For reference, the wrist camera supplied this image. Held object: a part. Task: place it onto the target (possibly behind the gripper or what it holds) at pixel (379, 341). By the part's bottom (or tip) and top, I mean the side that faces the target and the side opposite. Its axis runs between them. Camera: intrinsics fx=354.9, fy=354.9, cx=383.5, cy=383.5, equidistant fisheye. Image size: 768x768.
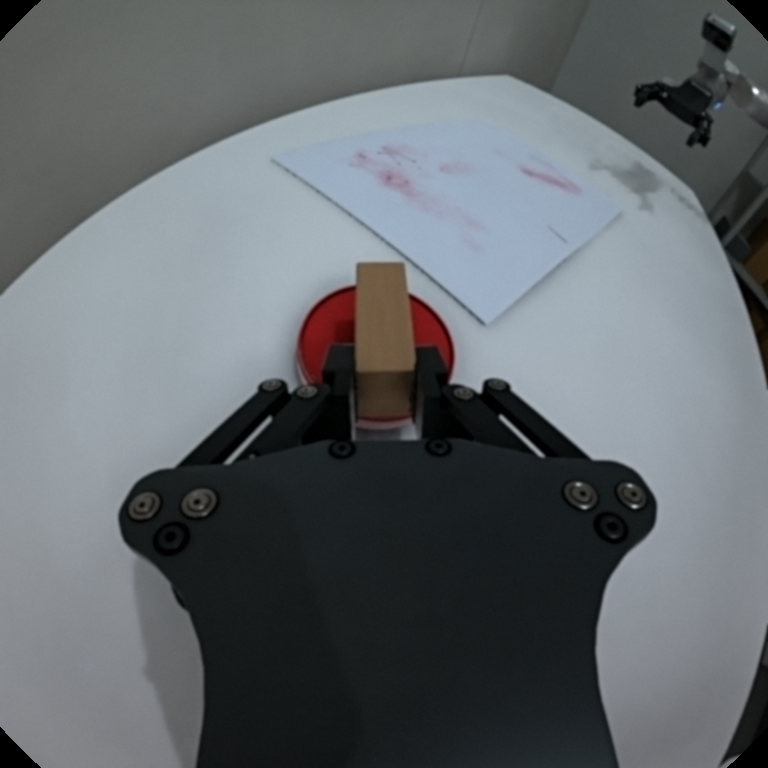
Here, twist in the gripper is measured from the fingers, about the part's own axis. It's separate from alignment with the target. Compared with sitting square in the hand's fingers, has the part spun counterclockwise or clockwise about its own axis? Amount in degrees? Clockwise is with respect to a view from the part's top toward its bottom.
Counterclockwise, 1°
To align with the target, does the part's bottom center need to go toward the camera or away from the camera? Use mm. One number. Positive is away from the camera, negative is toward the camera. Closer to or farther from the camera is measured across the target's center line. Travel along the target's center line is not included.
11.0
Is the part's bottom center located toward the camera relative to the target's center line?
Yes
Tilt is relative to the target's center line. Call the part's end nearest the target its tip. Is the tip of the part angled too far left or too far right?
Too far right
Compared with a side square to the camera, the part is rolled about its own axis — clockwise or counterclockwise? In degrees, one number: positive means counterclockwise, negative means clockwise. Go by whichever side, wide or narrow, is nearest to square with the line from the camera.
4
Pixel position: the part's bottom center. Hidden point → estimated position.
[380, 361]
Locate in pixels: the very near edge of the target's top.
[357, 412]
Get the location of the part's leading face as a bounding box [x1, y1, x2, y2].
[358, 316, 407, 417]
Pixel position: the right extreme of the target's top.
[455, 364]
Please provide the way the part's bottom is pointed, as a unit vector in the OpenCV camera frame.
[-0.03, 0.50, 0.87]
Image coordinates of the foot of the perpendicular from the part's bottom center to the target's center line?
[380, 337]
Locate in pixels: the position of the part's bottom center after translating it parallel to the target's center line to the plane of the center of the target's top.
[379, 366]
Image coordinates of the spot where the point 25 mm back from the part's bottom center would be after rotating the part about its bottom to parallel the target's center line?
[393, 320]
